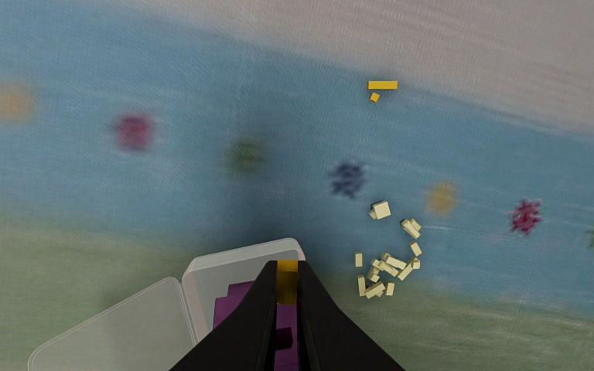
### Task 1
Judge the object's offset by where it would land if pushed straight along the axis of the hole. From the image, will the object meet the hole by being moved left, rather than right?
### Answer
Yes

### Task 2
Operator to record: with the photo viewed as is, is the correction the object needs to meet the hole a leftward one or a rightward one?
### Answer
Leftward

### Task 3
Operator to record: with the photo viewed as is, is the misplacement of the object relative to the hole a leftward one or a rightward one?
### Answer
Rightward

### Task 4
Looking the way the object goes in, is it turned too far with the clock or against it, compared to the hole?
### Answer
With it

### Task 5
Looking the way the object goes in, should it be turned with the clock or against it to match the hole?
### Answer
Against it

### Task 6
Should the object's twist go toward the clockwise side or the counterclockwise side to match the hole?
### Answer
counterclockwise

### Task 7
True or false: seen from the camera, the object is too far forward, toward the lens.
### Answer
True

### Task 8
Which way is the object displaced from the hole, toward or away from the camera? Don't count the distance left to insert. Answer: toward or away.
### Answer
toward

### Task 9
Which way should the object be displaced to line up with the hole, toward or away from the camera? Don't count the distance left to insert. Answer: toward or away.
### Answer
away

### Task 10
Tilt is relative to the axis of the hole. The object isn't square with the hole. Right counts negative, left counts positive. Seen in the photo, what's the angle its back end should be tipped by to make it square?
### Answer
6°

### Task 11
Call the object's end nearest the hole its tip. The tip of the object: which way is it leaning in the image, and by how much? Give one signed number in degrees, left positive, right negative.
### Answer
6°

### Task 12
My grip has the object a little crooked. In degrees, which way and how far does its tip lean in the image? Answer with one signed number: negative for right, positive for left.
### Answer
6°
